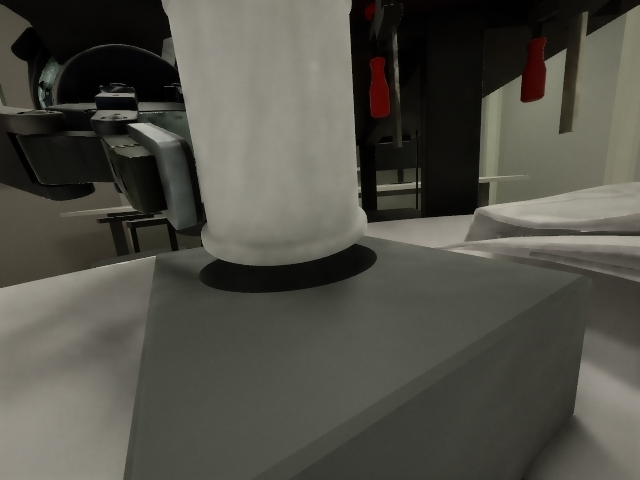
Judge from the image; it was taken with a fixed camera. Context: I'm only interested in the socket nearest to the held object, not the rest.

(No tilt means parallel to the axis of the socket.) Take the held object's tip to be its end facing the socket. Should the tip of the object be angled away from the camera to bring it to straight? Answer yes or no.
no
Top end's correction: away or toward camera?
away
